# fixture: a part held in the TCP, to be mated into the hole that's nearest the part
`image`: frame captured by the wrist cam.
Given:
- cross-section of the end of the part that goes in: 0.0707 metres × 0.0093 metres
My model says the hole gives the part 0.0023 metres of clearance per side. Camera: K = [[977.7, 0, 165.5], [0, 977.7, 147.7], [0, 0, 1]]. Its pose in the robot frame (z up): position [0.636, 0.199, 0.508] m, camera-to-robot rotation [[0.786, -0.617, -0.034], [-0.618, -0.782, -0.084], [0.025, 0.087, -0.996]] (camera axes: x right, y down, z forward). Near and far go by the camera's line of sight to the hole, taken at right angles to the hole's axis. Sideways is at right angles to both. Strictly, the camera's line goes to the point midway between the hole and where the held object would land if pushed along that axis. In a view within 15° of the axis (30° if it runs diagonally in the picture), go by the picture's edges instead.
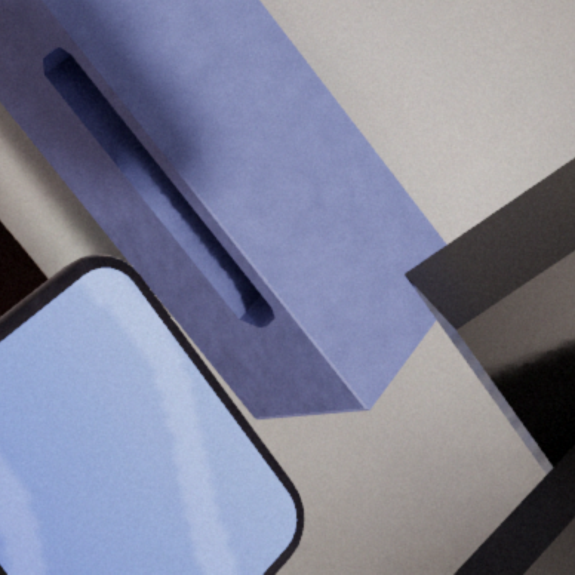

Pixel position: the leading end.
(213, 379)

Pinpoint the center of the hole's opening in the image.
(158, 192)

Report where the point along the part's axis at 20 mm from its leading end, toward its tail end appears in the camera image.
(139, 448)

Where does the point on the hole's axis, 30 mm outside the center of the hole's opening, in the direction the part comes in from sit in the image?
(62, 280)

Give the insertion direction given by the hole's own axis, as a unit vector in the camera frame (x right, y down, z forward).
[0.63, -0.56, 0.54]

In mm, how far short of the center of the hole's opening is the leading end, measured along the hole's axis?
22.9 mm

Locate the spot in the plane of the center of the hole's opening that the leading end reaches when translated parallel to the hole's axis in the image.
(280, 304)

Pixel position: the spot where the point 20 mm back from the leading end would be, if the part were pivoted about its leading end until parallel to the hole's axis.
(148, 453)

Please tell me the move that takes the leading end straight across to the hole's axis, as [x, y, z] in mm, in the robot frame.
[-6.0, 33.2, -8.6]

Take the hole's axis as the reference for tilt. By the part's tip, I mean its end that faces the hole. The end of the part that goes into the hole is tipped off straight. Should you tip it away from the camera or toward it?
away

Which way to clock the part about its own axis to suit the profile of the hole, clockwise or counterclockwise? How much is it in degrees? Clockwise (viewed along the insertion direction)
1° clockwise

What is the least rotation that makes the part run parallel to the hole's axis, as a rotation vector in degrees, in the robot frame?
[2, 5, 3]

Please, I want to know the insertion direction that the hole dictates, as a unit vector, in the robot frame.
[0.82, 0.00, -0.57]

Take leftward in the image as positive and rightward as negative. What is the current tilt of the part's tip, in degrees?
-5°

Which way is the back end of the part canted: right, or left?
It's canted left.

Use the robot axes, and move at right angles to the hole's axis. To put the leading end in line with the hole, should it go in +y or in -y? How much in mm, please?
33.2 mm +y
